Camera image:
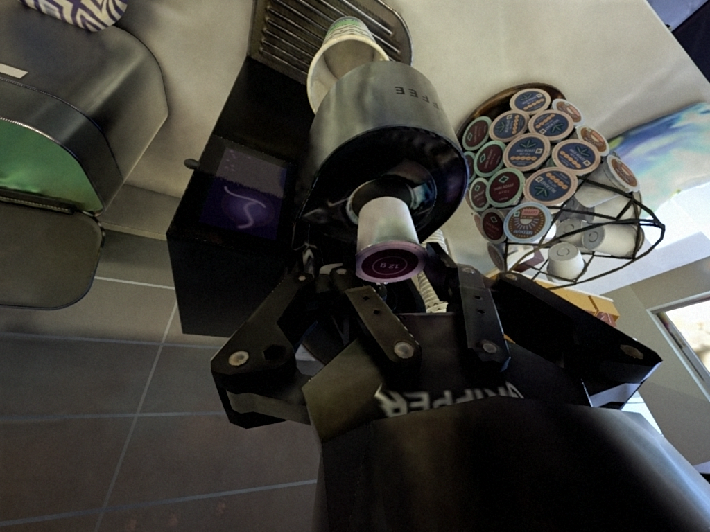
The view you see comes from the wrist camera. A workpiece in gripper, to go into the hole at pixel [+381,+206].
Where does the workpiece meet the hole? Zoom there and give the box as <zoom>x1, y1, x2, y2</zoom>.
<zoom>290, 150, 440, 300</zoom>
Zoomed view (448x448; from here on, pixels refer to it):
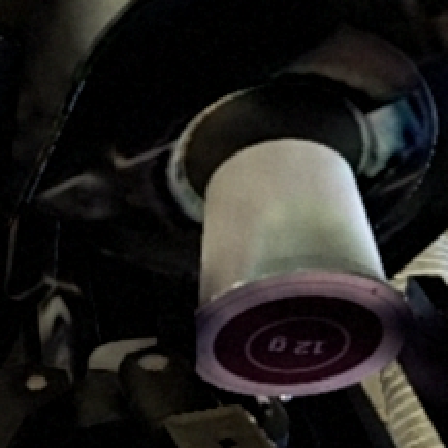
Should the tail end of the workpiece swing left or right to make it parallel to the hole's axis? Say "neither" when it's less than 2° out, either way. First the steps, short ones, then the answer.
Leading end at [279, 193]
30 mm back along its center line: [291, 291]
If it were straight, that would be at [292, 290]
The difference has a component of 1.5 px left
At about 4.4 px/mm, that's 1.5 / 4.4 = 0.3 mm
Its tail end leans asin(0.3 / 30) = 1° that way, so its leading end points right
So: neither
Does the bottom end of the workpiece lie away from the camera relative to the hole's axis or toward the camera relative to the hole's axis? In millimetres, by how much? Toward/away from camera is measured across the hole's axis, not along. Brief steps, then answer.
Leading end at [279, 193], hole at [274, 168]
Gap along the axis ≈ 14.4 mm
Pushed straight in, it lands at [273, 152]
Its miss has a component of 16.1 px toward the camera
Scale that way ≈ 2.77 px/mm
Offset = 16.1 / 2.77 = 5.8 mm
So: 5.8 mm toward
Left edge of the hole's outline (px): [173, 185]
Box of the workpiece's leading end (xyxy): [205, 137, 353, 240]
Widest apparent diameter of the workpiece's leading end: 149 px
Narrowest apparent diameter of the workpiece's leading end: 101 px
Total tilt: 1°
